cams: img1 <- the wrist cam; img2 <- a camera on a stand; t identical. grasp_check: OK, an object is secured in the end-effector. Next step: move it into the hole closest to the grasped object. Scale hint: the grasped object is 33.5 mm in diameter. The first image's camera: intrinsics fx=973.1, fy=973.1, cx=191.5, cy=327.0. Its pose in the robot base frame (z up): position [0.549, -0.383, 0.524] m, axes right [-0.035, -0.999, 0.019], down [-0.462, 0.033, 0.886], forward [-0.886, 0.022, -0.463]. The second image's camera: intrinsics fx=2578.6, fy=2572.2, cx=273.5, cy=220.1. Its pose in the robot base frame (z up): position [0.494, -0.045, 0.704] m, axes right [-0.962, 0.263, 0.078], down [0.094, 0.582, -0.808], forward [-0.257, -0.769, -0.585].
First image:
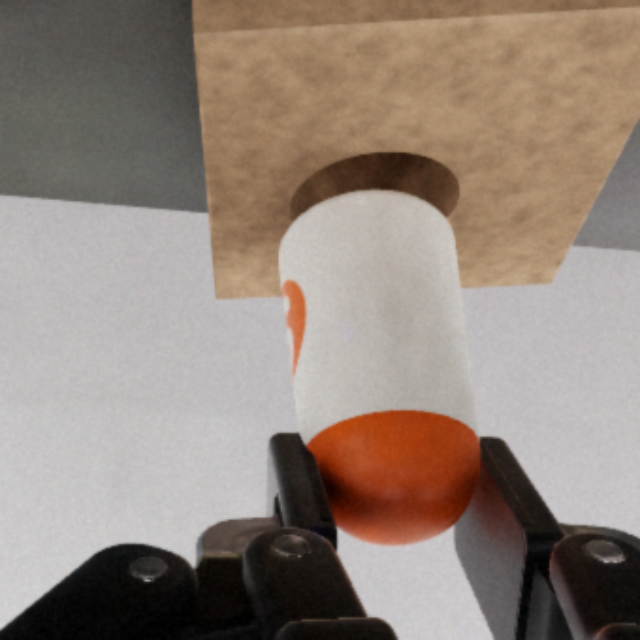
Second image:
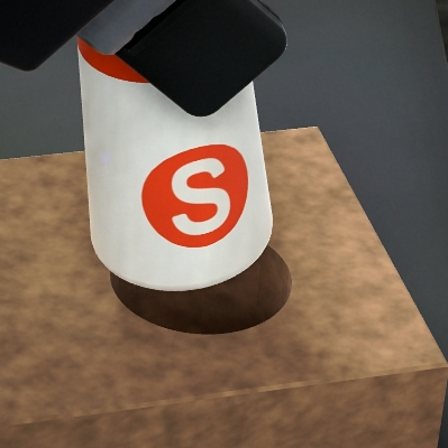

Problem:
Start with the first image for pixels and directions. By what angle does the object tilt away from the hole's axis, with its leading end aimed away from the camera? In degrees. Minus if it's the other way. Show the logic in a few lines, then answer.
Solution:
Leading end at (364, 243)
50 mm back along its center line: (392, 474)
If it were straight, that would be at (393, 491)
The difference has a component of 14.0 px closer to the camera
At about 1.87 px/mm, that's 14.0 / 1.87 = 7.5 mm
Its back end leans asin(7.5 / 50) = 9° that way, so its leading end points farther from the camera
Answer: +9
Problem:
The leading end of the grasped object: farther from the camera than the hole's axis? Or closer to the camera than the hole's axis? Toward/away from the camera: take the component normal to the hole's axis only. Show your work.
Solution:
The first image: leading end at (364, 243), hole at (373, 204)
The second image: leading end at (183, 238), hole at (201, 277)
Let g be the gap along the axis, d the offset away from the first image's camera, and s the offset to the right in the first image
s ≈ -2.8 mm
In the first image it looks 7.3 mm out along the axis: 0.83 g + 0.56 d = 7.3
In the second image it looks -3.9 mm across the axis (right is positive): 0.89 d - 0.46 s = -3.9
Solving: g = 12.7 mm, d = -5.8 mm
Answer: Closer
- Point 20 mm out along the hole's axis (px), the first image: (384, 288)
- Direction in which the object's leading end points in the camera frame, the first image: [0.01, -0.81, 0.59]
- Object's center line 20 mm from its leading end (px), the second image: (173, 153)
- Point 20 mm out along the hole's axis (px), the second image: (207, 191)
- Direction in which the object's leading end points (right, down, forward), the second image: [0.06, 0.77, 0.64]
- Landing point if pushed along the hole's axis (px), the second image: (179, 292)
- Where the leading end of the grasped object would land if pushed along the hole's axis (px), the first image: (357, 189)
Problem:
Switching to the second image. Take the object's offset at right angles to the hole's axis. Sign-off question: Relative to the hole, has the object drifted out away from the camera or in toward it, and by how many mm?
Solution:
In toward the camera, 5.2 mm
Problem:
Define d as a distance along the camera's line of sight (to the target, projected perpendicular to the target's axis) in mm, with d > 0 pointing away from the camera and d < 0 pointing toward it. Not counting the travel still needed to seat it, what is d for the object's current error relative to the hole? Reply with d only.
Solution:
-5.2
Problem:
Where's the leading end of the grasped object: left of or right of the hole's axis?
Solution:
Left
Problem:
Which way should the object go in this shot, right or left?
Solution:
It should go right.
